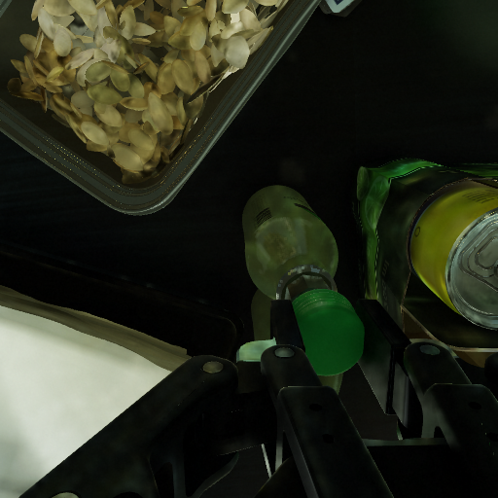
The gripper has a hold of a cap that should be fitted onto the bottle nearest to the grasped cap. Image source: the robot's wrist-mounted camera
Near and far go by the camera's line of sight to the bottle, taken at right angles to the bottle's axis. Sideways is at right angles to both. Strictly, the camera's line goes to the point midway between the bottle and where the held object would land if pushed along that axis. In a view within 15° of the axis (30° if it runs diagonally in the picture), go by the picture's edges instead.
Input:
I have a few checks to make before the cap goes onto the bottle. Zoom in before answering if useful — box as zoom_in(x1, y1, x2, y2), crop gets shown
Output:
zoom_in(250, 250, 390, 390)
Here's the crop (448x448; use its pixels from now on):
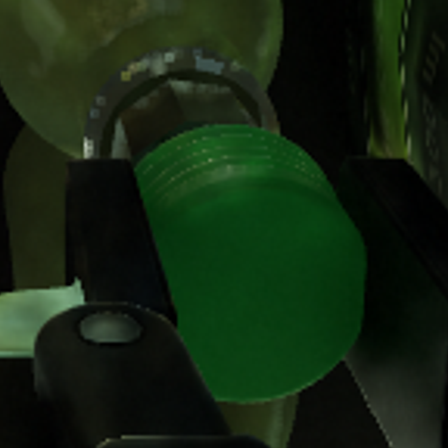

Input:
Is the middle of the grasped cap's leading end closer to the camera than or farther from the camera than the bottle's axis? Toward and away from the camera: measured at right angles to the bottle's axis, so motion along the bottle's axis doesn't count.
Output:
closer

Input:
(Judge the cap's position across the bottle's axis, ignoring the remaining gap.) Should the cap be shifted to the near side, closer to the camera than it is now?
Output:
No

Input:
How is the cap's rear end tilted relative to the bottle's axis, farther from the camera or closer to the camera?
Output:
closer

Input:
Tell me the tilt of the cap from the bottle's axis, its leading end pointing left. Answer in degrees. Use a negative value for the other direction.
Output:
+1
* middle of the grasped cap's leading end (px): (220, 227)
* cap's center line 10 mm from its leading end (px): (237, 263)
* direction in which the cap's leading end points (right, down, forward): [-0.04, -0.24, 0.97]
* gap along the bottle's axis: 12.1 mm
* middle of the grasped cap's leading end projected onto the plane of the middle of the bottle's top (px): (202, 184)
